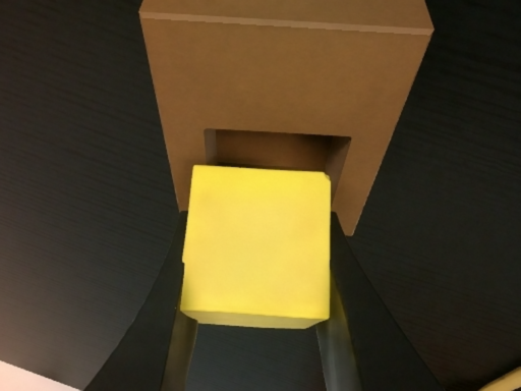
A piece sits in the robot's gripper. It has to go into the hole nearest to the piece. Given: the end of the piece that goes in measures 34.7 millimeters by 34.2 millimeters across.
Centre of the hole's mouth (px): (272, 178)
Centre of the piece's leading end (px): (259, 192)
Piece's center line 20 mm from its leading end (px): (256, 262)
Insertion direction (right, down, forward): [0.05, -0.80, 0.60]
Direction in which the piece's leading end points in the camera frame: [0.04, -0.93, 0.36]
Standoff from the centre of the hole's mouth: 5.0 mm
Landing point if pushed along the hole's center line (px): (259, 179)
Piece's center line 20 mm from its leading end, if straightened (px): (255, 255)
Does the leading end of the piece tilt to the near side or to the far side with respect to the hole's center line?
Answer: Near side
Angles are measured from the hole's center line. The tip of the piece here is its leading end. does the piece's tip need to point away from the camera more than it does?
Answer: yes
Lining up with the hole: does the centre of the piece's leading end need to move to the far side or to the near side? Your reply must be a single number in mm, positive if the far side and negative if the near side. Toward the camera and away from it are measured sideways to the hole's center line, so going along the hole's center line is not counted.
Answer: -0.4
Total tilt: 15.5 degrees
